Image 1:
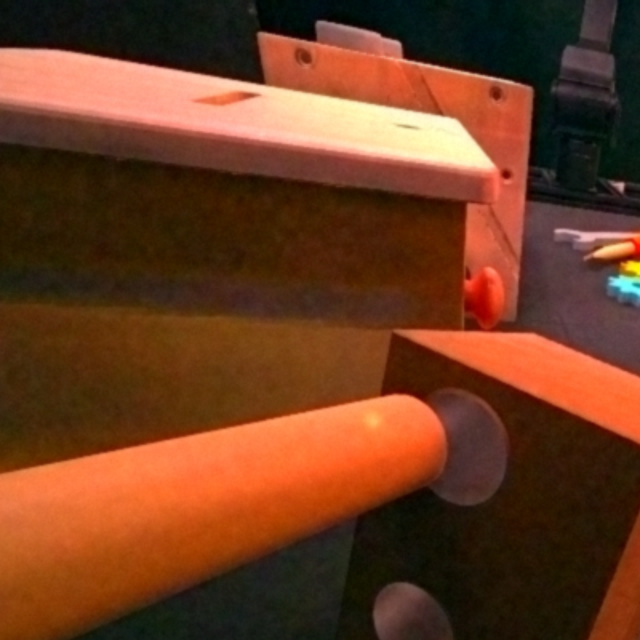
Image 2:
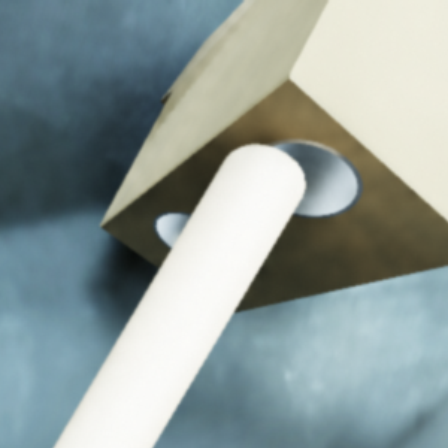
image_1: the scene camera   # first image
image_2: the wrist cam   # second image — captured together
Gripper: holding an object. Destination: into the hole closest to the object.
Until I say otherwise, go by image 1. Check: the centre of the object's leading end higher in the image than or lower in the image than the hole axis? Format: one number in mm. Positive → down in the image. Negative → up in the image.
-3.4
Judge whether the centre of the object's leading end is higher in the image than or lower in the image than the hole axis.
Higher
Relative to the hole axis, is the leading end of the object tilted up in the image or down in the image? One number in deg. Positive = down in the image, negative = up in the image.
-3
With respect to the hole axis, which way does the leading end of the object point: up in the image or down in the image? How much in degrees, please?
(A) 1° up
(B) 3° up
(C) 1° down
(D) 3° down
B
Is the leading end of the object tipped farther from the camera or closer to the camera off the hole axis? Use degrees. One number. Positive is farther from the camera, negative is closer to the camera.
-3
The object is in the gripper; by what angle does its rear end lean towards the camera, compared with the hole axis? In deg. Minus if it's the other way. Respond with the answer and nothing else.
-3
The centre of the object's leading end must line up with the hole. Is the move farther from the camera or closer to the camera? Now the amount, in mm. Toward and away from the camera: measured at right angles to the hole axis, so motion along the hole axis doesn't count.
5.6 mm closer
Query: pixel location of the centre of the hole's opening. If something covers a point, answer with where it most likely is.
(456, 450)
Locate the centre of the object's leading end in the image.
(417, 438)
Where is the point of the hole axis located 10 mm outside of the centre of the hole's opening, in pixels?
(411, 463)
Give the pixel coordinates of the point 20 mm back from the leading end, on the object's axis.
(301, 475)
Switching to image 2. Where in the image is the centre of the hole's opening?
(301, 182)
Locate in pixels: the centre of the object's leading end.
(268, 168)
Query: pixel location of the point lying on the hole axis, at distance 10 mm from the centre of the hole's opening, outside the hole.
(276, 230)
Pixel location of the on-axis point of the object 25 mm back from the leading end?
(196, 293)
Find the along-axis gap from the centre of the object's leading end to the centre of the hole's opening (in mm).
1.5
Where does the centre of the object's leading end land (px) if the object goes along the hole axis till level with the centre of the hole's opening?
(272, 160)
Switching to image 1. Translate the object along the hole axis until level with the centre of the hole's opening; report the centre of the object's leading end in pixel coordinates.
(423, 436)
